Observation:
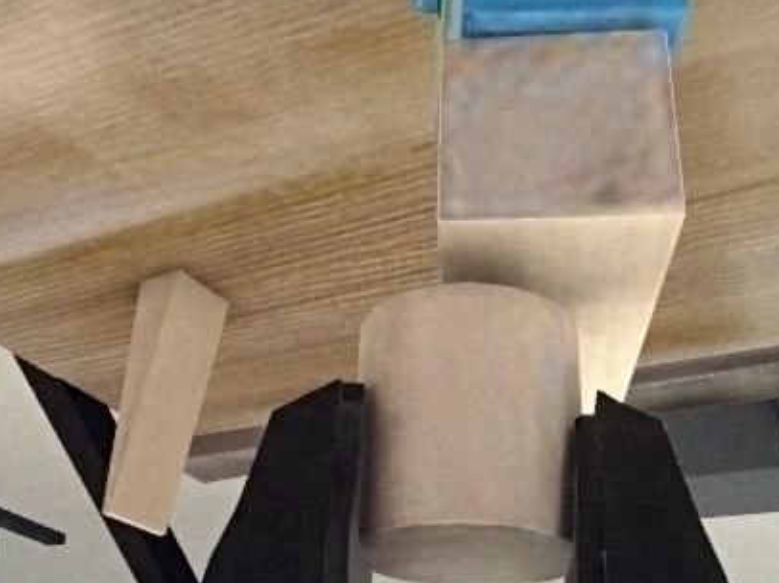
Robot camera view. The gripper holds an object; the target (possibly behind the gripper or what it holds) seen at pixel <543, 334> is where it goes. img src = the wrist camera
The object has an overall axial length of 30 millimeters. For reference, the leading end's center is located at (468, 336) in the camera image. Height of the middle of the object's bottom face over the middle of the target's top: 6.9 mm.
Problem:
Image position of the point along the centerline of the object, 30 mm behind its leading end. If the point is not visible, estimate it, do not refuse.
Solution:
(466, 558)
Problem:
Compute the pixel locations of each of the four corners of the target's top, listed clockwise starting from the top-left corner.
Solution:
(434, 218), (688, 216), (620, 417), (446, 414)
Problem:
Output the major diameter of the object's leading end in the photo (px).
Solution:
217 px
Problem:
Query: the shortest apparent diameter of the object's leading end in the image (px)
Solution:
101 px
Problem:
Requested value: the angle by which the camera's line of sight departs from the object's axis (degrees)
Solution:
62°
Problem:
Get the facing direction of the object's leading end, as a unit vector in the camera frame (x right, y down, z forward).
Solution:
[0.05, -0.90, 0.44]
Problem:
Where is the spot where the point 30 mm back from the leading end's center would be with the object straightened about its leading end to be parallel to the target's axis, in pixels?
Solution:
(465, 558)
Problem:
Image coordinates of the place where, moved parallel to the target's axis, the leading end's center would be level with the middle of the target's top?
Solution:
(468, 290)
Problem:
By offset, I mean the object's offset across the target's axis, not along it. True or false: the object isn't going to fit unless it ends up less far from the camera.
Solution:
False
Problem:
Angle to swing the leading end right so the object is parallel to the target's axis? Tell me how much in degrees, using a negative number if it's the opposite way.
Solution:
0
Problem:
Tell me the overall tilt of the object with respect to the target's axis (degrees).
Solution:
0°
